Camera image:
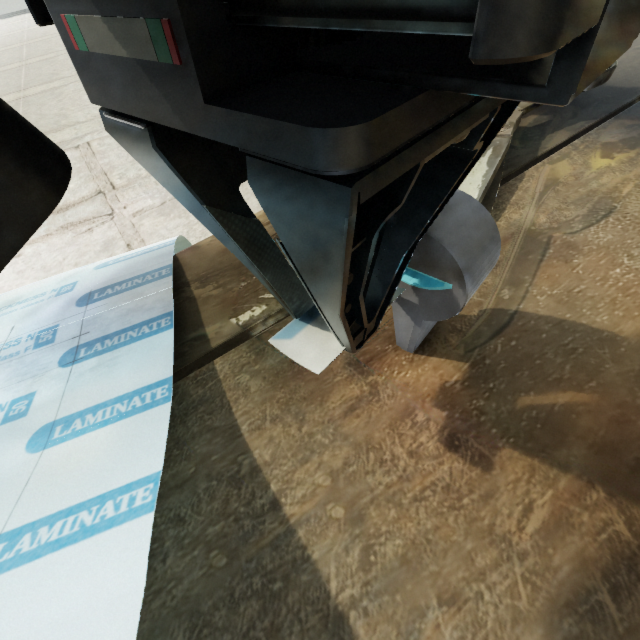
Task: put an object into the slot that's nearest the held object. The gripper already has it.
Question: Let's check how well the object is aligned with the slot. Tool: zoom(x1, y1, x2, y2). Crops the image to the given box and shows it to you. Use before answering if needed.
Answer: zoom(240, 140, 490, 390)
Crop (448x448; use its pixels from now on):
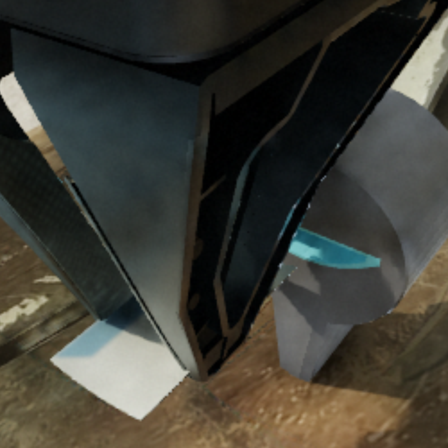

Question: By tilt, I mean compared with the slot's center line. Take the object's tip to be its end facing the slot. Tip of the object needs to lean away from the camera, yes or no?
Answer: No

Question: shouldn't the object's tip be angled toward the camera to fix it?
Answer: yes

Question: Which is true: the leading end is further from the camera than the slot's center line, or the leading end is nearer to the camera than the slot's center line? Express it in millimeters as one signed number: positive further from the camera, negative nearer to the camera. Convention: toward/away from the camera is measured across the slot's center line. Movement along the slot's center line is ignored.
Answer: +7

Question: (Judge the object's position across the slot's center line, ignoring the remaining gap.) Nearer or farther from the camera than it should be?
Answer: farther
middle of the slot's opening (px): (303, 244)
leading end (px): (251, 250)
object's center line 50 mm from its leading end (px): (94, 391)
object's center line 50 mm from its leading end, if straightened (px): (99, 409)
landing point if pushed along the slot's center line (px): (263, 238)
